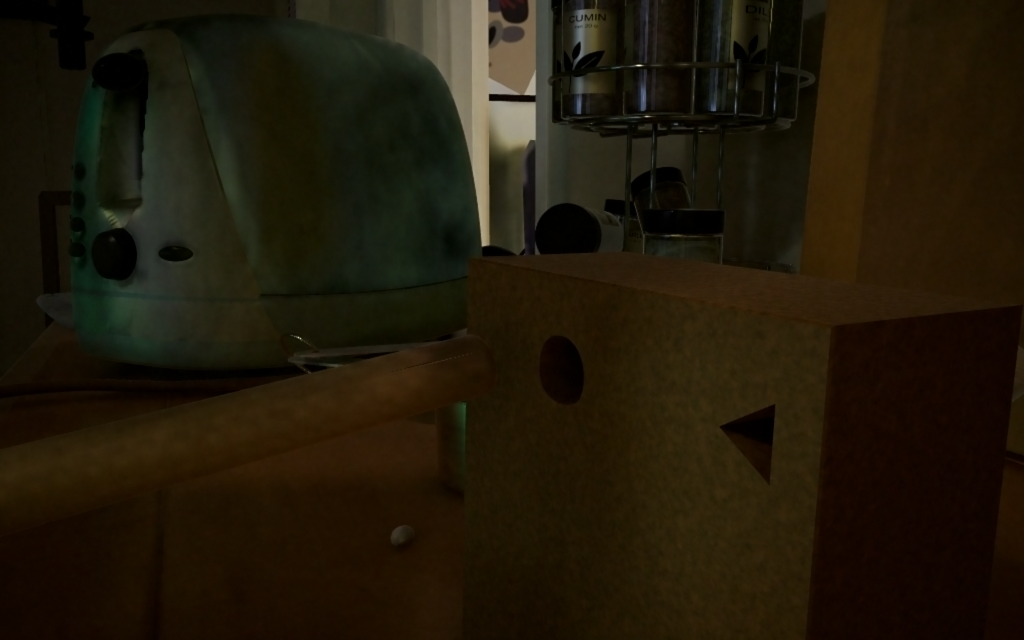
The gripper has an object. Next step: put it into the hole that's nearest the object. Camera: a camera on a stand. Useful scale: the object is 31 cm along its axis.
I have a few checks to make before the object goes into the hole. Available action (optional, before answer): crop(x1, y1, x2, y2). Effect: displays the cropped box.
crop(310, 200, 660, 550)
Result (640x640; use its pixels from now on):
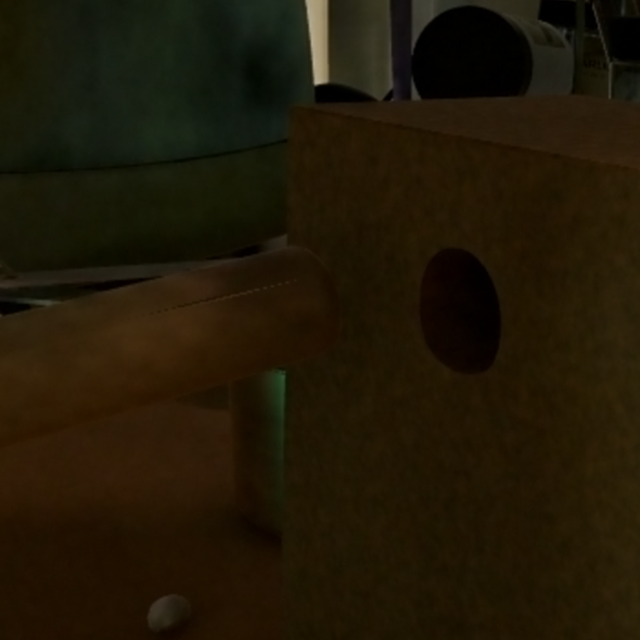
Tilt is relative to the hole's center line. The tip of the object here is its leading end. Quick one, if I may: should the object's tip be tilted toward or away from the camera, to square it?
Away
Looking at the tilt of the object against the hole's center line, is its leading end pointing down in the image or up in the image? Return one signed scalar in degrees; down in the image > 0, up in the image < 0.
-7
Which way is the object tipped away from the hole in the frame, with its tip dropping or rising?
rising
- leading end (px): (324, 298)
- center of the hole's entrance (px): (458, 314)
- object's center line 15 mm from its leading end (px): (178, 336)
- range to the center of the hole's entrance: 15.8 cm
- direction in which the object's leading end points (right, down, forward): [0.84, -0.20, 0.50]
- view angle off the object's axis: 62°
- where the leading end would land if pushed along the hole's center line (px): (456, 283)
